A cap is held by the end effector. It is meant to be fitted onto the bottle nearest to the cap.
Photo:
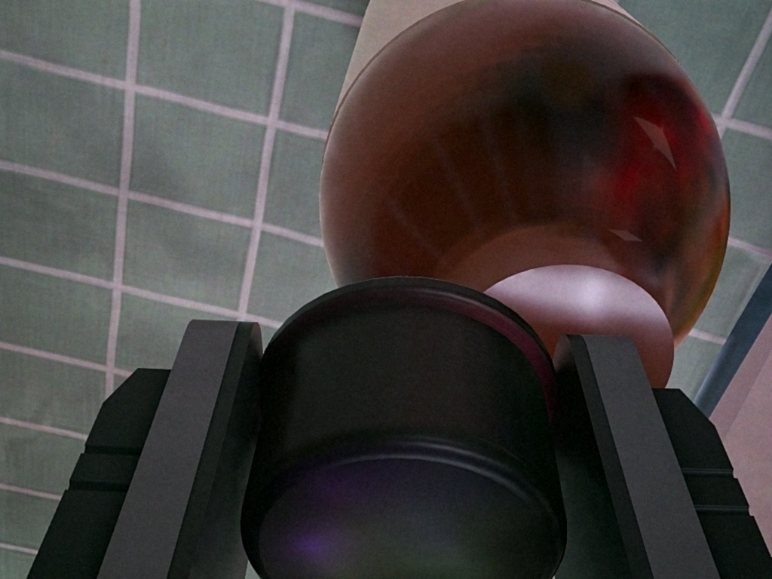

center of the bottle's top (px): (557,365)
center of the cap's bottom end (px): (406,395)
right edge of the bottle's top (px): (676,353)
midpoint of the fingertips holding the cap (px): (405,427)
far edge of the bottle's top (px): (561,453)
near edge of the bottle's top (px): (551,264)
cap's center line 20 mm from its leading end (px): (402,546)
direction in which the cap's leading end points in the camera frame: [0.04, -0.59, 0.81]
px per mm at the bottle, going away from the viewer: 7.1
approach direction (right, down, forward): [0.04, -0.50, 0.86]
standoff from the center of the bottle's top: 3.4 mm
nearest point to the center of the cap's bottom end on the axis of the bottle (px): (561,383)
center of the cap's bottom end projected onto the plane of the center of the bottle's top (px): (406,377)
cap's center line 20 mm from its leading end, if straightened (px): (402,531)

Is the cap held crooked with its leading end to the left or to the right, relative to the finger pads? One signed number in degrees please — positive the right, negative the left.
1

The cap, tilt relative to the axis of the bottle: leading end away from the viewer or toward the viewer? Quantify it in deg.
toward, 6 degrees

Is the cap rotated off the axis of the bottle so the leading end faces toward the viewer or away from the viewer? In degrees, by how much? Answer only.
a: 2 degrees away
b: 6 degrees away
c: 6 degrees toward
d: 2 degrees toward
c

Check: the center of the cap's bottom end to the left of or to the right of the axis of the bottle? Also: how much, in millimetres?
left, 17.4 mm

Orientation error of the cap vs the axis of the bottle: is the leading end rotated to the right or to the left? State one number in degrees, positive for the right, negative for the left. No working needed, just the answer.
1
